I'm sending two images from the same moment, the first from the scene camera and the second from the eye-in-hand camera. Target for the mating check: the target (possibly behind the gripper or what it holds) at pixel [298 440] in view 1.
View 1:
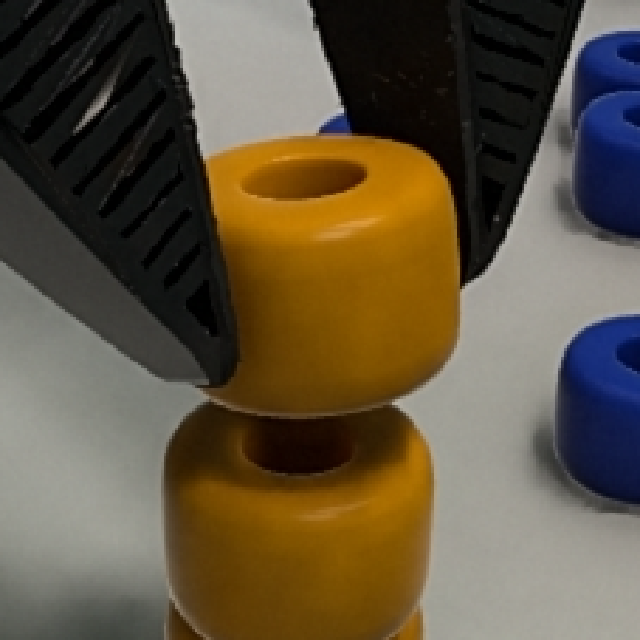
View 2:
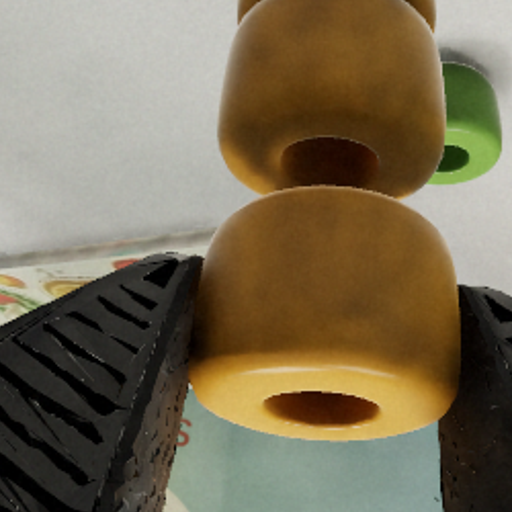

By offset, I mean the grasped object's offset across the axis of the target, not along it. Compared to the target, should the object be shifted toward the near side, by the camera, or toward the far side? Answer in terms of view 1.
Toward the far side, 1.1 mm.
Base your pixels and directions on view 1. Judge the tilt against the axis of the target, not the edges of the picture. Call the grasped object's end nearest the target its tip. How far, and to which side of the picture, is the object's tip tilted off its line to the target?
6° to the right
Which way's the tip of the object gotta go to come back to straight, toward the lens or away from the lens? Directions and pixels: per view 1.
Away
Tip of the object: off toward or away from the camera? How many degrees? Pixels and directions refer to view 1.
Toward, 6°
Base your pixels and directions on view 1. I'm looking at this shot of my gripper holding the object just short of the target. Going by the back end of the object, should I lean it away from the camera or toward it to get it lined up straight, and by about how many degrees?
Toward the camera, 6°
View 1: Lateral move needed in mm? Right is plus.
-2.0 mm
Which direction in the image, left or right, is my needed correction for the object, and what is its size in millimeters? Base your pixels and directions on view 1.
Left, 2.0 mm
